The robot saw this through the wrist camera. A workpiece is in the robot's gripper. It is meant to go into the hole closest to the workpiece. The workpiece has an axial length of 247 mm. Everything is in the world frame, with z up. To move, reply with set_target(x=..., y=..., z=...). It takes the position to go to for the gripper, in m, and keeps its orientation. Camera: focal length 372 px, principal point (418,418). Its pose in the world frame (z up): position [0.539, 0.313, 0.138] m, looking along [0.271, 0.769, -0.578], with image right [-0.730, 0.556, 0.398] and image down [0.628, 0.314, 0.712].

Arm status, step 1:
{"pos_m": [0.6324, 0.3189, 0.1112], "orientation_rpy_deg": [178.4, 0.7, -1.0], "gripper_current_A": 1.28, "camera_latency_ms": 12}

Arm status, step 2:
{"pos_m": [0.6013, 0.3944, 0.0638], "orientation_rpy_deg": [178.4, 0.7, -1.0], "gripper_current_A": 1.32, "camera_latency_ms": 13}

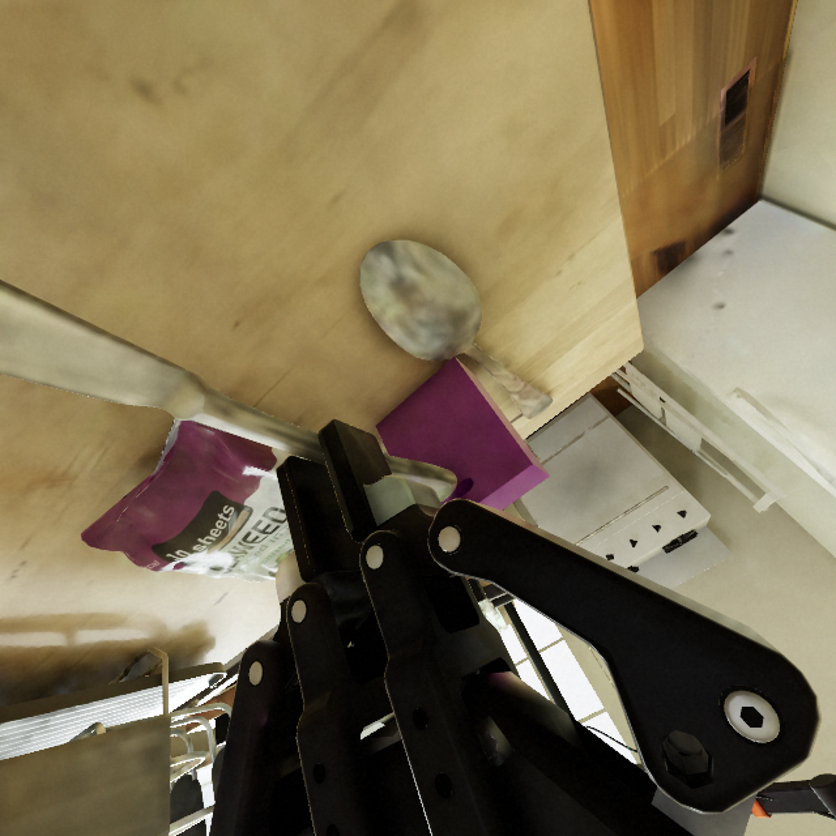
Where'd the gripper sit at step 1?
[0.6324, 0.3189, 0.1112]
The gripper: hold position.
set_target(x=0.6013, y=0.3944, z=0.0638)
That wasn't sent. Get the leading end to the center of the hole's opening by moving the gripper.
set_target(x=0.5999, y=0.3958, z=0.0653)
